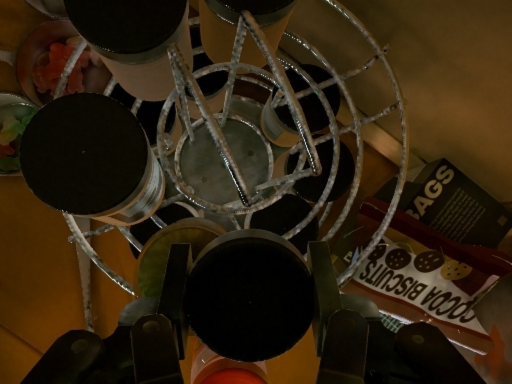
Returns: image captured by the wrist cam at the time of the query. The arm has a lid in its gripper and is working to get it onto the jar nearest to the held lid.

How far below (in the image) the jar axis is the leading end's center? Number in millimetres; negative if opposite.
2.2

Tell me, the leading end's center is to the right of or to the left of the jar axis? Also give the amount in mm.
Right, 22.5 mm

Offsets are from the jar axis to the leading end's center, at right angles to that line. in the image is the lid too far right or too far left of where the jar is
too far right

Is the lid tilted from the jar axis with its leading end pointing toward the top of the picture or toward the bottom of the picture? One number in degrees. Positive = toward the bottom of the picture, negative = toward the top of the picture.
-11

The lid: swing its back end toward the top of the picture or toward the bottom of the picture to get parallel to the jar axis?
Up

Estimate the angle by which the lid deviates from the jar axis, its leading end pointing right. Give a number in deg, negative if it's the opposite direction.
4

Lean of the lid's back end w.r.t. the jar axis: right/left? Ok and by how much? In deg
Left, 4°
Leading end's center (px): (250, 288)
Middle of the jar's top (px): (189, 276)
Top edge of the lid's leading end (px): (250, 228)
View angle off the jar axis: 9°
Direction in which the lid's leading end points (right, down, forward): [-0.01, -0.17, 0.99]
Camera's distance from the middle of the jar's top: 19.7 cm
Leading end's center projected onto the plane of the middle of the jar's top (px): (246, 281)
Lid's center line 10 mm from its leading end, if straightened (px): (252, 293)
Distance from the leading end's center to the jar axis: 22.6 mm
